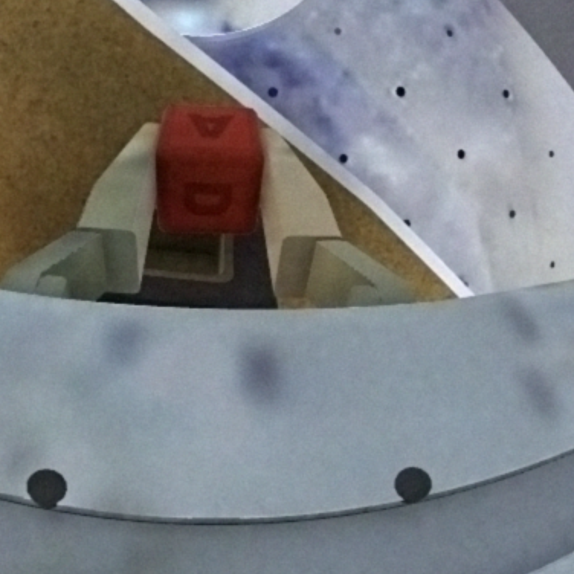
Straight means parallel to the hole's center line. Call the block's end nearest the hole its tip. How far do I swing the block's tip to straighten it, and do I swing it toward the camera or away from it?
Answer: 9.5°, toward the camera
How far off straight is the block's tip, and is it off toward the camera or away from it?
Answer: 9.5°, away from the camera
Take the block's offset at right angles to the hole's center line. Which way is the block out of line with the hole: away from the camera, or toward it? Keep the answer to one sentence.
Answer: It is out of line away from the camera.
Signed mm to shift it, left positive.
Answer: 12.5 mm
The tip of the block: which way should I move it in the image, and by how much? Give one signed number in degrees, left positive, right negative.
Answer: 3.1°
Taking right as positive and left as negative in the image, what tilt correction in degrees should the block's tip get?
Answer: -3.1°
